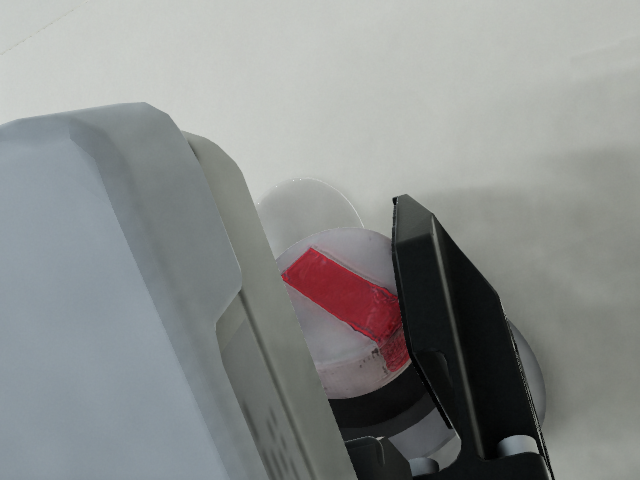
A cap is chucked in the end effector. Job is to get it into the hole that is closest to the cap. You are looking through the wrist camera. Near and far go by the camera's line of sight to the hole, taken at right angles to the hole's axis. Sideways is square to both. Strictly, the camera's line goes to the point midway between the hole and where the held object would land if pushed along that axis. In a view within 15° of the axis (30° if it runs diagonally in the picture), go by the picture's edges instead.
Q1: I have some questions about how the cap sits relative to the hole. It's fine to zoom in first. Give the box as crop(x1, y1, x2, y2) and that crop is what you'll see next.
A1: crop(250, 170, 560, 480)
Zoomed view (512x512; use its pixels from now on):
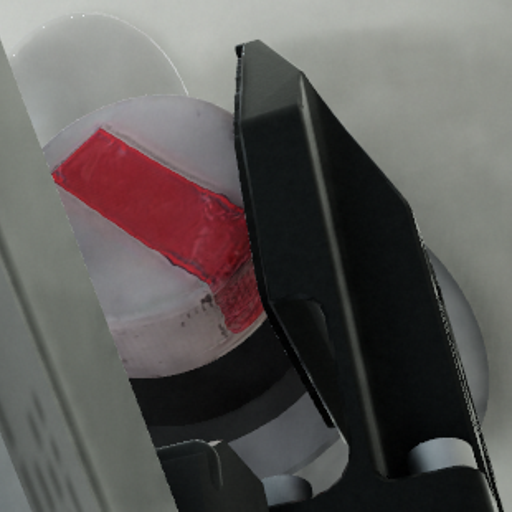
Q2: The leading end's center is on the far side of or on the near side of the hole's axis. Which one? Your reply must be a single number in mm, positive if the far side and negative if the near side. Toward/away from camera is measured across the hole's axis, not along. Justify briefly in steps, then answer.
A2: Leading end at (161, 255), hole at (179, 293)
Gap along the axis ≈ 7.7 mm
Pushed straight in, it lands at (175, 283)
Its miss has a component of 11.4 px to the far side
Scale that way ≈ 5.58 px/mm
Offset = 11.4 / 5.58 = 2.0 mm
Final answer: +2.0
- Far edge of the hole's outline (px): (129, 196)
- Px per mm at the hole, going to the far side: 5.6
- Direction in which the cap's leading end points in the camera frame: [0.31, 0.63, 0.71]
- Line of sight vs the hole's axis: 34 deg
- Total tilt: 1 deg
